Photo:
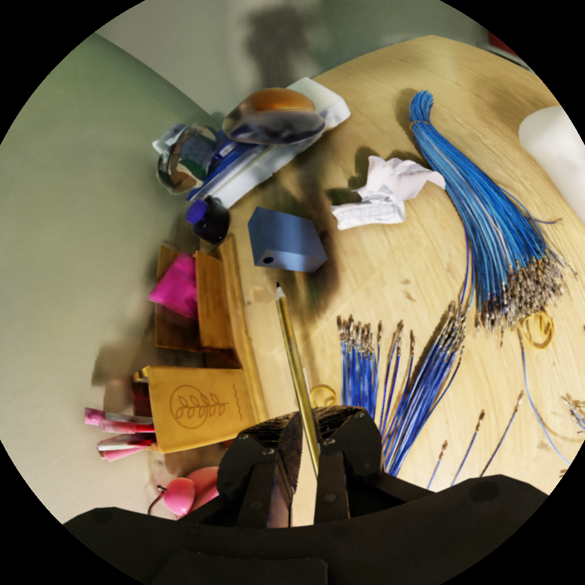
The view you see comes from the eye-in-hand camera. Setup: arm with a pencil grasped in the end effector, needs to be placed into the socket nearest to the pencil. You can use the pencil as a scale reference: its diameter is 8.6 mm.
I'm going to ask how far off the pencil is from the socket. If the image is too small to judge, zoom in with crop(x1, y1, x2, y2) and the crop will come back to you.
crop(210, 220, 310, 320)
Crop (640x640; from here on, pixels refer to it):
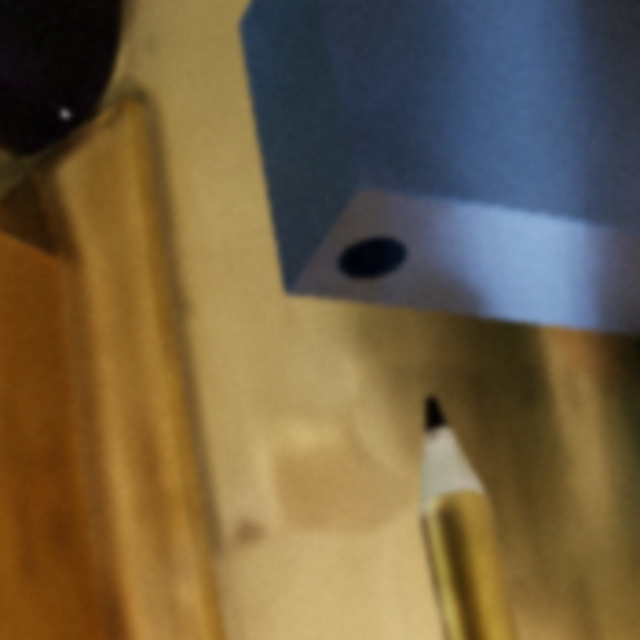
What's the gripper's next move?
Swing the pencil's back end 4° closer to the camera, pivoting on its leading end. Move the pencil 3.2 mm left and 6.0 mm farther from the camera. Then guide it straight in.
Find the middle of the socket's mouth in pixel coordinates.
(372, 258)
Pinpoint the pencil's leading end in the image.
(429, 395)
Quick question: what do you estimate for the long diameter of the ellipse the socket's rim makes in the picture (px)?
70 px
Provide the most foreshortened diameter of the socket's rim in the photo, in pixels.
40 px
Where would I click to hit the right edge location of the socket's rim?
(407, 250)
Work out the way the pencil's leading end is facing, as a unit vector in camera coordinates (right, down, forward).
[-0.21, -0.91, 0.36]
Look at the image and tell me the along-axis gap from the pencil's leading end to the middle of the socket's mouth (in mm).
25.7 mm
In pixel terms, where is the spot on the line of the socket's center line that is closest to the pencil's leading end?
(409, 424)
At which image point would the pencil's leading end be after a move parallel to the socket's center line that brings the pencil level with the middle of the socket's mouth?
(390, 227)
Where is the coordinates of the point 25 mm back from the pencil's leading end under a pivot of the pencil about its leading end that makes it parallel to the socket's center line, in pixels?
(474, 583)
